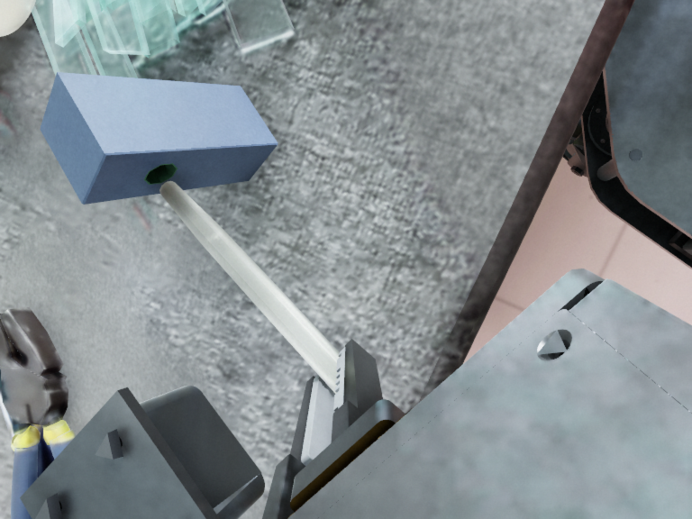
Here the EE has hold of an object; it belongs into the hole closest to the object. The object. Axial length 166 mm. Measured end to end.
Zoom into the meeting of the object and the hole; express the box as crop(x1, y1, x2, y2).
crop(120, 150, 220, 250)
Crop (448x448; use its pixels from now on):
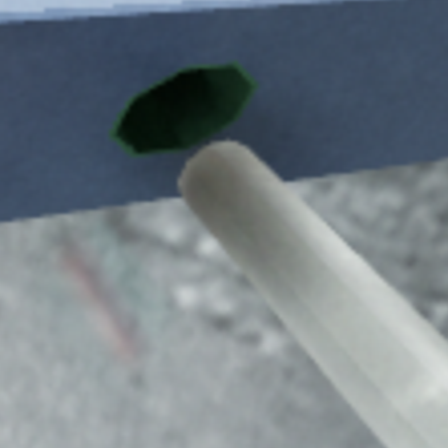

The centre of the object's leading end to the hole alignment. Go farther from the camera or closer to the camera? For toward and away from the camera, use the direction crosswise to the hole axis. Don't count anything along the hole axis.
Closer

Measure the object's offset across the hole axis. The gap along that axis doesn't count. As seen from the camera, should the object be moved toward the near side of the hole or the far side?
near

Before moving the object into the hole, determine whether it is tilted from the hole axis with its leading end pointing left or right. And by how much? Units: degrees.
11° left

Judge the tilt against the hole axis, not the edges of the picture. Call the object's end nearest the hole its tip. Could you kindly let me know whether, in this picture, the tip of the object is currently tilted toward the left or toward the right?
The tip is tilted toward the left.

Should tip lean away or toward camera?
toward

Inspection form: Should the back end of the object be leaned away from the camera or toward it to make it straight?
The back end should be leaned 3° away from the camera.
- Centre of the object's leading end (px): (208, 165)
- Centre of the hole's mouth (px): (184, 110)
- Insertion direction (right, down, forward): [-0.54, -0.83, 0.14]
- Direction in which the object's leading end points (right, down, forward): [-0.69, -0.71, 0.14]
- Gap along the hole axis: 1.1 mm
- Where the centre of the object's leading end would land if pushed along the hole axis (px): (202, 155)
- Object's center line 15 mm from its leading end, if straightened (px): (293, 307)
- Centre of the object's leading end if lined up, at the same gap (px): (191, 120)
